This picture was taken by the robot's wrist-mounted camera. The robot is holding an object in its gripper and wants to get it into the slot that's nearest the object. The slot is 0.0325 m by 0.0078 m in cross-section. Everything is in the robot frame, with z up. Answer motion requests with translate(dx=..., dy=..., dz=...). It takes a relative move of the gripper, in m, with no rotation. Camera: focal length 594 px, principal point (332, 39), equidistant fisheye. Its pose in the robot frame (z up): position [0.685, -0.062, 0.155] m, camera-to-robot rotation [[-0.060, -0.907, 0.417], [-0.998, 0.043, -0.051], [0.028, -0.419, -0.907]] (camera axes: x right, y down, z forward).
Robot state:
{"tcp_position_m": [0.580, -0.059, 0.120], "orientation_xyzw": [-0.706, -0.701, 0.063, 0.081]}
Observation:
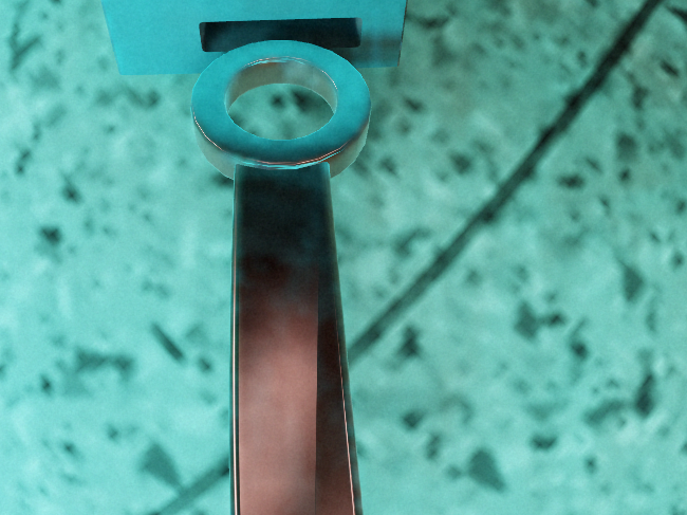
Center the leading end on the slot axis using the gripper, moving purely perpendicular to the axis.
translate(dx=0.001, dy=0.000, dz=0.002)
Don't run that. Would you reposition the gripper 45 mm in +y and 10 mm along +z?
translate(dx=0.000, dy=0.045, dz=0.010)
